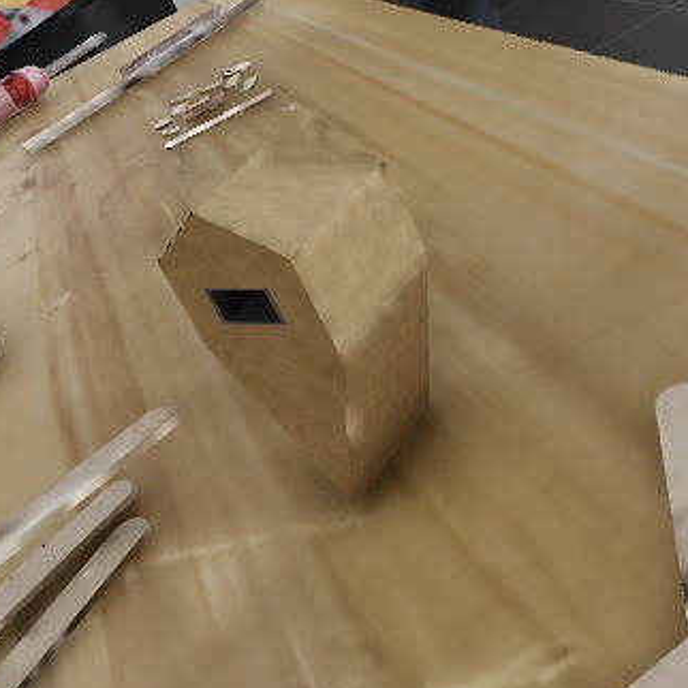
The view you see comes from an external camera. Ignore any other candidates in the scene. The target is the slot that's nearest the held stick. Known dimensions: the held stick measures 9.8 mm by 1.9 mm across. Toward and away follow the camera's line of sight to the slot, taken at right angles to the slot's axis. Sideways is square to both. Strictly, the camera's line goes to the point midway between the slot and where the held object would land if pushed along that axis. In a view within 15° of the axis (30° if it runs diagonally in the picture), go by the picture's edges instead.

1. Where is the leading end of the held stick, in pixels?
[177, 407]
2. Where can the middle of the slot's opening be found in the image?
[244, 306]
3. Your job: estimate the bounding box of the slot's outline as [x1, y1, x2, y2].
[208, 290, 281, 322]
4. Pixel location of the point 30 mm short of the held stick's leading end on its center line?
[44, 509]
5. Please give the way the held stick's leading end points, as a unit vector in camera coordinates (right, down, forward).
[0.66, -0.45, 0.60]
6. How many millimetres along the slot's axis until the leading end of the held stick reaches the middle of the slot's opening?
17 mm
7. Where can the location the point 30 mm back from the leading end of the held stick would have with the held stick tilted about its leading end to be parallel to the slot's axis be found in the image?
[62, 529]
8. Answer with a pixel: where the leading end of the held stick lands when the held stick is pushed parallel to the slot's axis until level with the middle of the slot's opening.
[235, 346]
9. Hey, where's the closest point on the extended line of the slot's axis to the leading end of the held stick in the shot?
[184, 368]
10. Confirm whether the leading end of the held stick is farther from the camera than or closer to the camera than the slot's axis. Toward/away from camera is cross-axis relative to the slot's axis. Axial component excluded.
farther
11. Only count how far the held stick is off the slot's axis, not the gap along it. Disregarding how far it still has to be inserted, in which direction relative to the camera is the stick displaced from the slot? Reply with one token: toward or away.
away
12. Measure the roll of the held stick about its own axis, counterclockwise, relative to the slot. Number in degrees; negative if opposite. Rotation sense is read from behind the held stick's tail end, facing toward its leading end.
6.0
